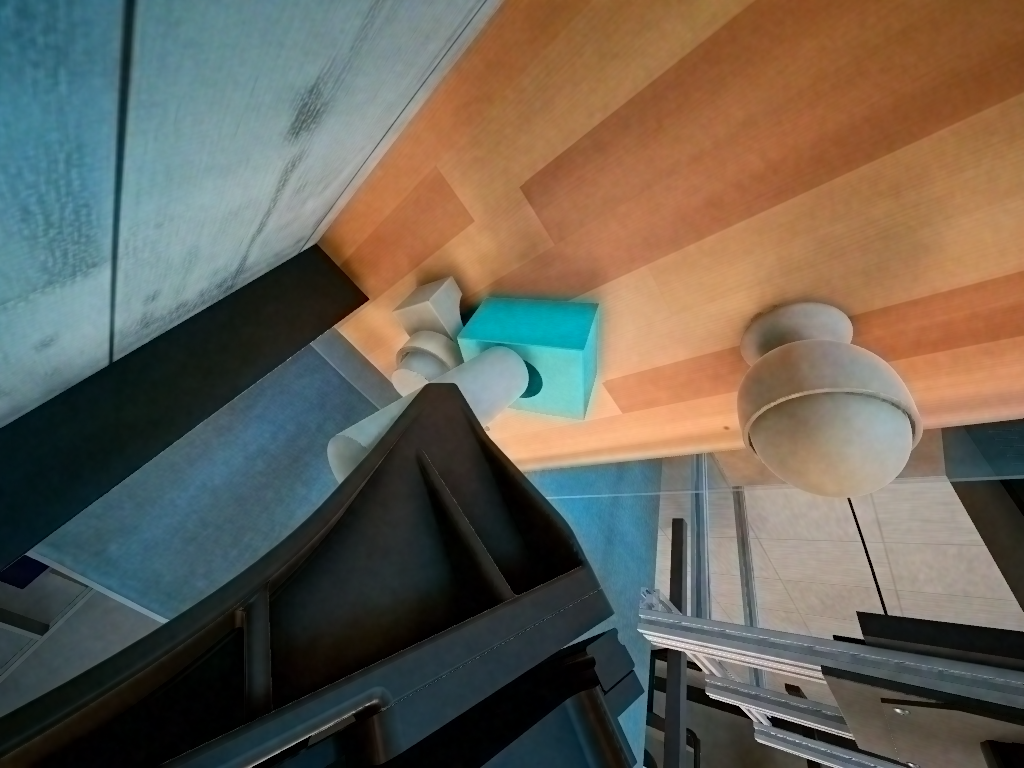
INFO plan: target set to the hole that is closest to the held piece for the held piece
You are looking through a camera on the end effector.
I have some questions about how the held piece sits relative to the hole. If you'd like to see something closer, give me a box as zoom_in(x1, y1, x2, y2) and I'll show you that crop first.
zoom_in(400, 270, 580, 450)
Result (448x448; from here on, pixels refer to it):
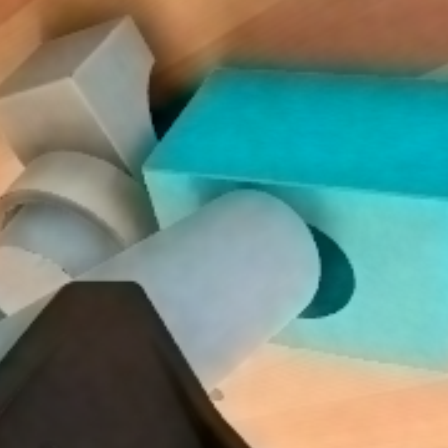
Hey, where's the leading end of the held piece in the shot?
[258, 256]
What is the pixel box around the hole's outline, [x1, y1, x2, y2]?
[224, 215, 355, 318]
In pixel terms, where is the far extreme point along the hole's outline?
[267, 307]
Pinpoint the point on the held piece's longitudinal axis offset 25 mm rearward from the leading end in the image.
[189, 305]
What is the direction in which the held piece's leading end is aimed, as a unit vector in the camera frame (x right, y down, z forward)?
[0.48, -0.38, 0.79]
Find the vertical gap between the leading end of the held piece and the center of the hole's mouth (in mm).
5.1 mm
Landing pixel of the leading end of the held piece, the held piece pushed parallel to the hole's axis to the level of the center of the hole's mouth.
[266, 240]
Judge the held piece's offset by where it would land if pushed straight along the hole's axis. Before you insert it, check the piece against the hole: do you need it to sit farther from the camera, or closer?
Farther
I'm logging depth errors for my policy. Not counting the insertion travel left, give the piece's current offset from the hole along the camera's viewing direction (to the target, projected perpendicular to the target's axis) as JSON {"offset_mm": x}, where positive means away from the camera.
{"offset_mm": -5.0}
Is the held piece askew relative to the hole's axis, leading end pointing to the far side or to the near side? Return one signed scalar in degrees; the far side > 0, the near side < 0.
14
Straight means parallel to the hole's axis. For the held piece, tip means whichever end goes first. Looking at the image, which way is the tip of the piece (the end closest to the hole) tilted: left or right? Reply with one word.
right
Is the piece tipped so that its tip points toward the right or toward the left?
Its tip points toward the right.
